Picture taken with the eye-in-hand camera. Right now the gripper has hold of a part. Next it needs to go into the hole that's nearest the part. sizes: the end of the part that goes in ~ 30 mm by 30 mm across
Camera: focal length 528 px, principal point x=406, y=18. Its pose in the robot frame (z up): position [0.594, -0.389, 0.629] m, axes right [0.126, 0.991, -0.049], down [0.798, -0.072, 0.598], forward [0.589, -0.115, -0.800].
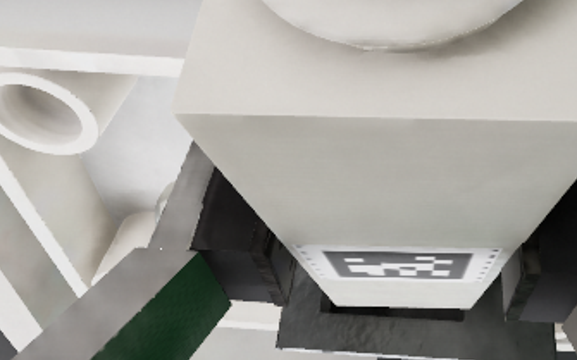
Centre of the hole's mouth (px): x=396, y=239
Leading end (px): x=404, y=235
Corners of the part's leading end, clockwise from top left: x=346, y=171, x=465, y=173, x=471, y=308, x=334, y=305
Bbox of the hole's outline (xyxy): [319, 167, 464, 321]
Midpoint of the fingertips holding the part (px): x=405, y=165
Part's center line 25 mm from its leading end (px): x=404, y=205
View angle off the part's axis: 12.6°
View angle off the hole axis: 8.9°
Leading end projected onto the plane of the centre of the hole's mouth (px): x=404, y=238
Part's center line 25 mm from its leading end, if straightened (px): x=404, y=213

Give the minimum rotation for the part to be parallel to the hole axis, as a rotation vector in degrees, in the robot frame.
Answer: [0, 3, 0]

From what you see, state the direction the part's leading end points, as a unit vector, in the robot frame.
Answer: [0.94, -0.14, -0.31]

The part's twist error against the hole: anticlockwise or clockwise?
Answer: The twist error is anticlockwise.

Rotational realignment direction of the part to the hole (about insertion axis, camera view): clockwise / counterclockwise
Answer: clockwise

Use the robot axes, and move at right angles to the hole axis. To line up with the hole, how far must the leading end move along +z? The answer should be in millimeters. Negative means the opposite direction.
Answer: 0.3

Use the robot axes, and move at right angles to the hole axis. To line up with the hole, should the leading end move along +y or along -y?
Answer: -y

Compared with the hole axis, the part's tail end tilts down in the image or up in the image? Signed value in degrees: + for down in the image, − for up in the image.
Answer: -3.3

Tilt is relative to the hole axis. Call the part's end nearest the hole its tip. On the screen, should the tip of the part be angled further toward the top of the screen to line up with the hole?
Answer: Yes

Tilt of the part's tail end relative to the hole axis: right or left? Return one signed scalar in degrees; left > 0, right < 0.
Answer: 0.2

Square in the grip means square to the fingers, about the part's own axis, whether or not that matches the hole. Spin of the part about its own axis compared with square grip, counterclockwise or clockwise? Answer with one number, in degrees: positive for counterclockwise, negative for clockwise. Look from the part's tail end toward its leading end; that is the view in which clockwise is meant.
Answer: 2.4
